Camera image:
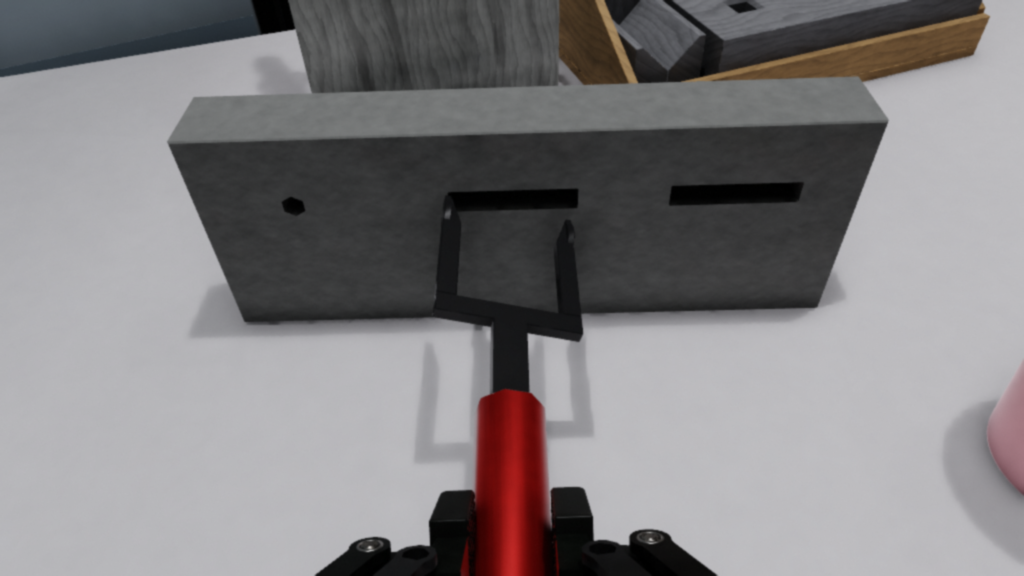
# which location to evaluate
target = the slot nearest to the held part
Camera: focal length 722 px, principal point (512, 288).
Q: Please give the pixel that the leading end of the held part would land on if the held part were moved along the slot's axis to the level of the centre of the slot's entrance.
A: (508, 200)
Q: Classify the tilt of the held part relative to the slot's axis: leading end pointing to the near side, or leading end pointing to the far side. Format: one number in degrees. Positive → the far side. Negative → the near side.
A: 1
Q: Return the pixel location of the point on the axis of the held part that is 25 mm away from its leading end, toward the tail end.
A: (508, 260)
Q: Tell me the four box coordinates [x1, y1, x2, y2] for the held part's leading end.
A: [443, 194, 571, 229]
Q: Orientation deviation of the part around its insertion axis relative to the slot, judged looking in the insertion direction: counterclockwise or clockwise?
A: clockwise
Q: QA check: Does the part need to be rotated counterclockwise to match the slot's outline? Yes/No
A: Yes
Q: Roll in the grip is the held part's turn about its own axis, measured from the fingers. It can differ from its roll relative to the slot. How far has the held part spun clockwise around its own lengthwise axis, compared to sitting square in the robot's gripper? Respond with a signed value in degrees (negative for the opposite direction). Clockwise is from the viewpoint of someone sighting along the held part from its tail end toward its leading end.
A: 17
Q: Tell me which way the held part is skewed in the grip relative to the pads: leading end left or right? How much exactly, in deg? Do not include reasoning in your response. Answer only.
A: 0°
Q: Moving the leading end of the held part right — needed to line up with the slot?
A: yes
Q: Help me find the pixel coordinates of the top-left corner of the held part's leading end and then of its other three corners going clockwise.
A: (445, 194), (571, 219), (567, 229), (443, 204)
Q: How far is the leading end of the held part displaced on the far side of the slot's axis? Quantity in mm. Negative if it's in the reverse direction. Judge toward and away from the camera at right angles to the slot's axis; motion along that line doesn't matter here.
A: -0.1
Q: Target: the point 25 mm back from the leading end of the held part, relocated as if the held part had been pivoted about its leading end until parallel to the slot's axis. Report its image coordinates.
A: (508, 261)
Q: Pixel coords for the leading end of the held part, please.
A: (508, 211)
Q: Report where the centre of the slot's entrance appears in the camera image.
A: (513, 200)
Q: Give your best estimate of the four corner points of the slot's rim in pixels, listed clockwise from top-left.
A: (447, 192), (578, 188), (577, 208), (449, 211)
